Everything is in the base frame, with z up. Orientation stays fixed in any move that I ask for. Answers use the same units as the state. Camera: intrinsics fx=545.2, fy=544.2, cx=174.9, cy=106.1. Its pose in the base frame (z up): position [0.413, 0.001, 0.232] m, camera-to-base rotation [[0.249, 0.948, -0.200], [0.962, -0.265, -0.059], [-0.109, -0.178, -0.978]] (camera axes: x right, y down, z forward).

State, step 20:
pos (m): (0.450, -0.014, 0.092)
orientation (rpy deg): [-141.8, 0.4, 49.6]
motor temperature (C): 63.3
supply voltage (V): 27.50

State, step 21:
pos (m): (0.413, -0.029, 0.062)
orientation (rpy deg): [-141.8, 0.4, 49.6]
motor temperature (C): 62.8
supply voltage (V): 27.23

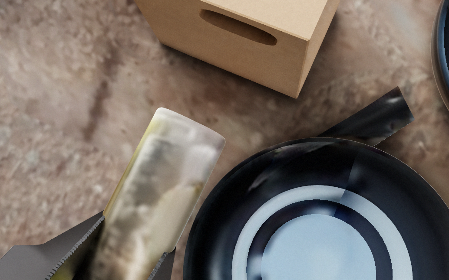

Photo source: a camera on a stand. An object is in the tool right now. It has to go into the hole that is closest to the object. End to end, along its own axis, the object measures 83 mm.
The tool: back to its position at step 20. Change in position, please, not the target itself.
(0.037, 0.015, 0.030)
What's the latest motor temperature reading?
62.8 C
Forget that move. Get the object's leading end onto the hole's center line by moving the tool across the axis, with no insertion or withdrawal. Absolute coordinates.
(0.413, -0.029, 0.062)
